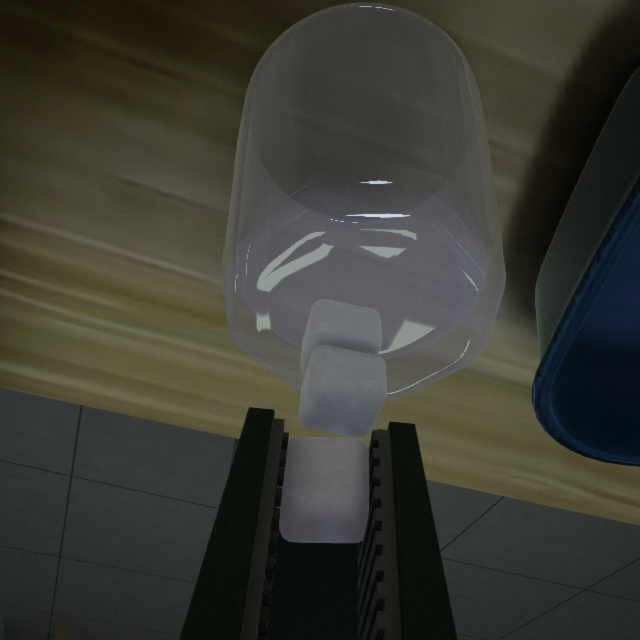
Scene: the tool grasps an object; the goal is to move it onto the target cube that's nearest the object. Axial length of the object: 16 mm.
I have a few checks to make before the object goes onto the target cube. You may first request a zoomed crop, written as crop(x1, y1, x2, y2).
crop(170, 330, 430, 590)
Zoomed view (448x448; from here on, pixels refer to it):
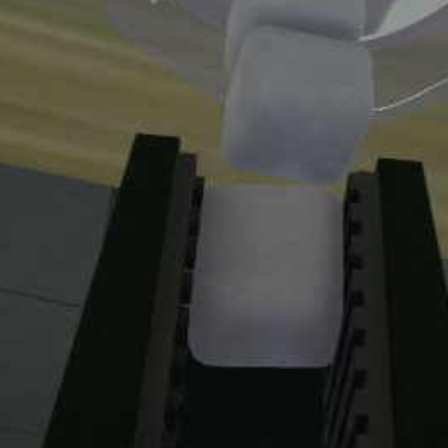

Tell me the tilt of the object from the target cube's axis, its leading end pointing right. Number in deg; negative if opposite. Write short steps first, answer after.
Leading end at [270, 208]
10 mm back along its center line: [265, 289]
If it were straight, that would be at [266, 290]
The difference has a component of 0.9 px left
At about 9.6 px/mm, that's 0.9 / 9.6 = 0.1 mm
Its back end leans asin(0.1 / 10) = 1° that way, so its leading end points right
Answer: 1

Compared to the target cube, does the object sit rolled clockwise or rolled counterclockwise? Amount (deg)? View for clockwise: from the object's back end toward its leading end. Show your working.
Across its leading end, its midline runs from [200, 207] to [340, 209]
Matched to the target cube, that would run from [201, 196] to [338, 220]
So it's rolled about 17° counterclockwise
Answer: counterclockwise, 17°

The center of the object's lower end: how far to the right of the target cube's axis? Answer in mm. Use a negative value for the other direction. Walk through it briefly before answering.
Leading end at [270, 208], target cube at [295, 148]
Gap along the axis ≈ 10.1 mm
Pushed straight on, it lands at [273, 135]
Its miss has a component of 22.2 px left
Scale that way ≈ 8.44 px/mm
Offset = 22.2 / 8.44 = 2.6 mm
Answer: -2.6

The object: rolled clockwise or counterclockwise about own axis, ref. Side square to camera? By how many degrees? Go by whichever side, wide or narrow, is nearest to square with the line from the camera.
counterclockwise, 6°

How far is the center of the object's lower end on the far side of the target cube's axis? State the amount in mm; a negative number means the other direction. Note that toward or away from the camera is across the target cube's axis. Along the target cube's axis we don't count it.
-2.3

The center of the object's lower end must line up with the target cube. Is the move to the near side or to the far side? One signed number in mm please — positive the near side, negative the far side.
-2.3

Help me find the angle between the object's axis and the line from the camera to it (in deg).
56°

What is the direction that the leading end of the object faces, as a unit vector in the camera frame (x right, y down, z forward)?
[0.06, -0.69, 0.72]
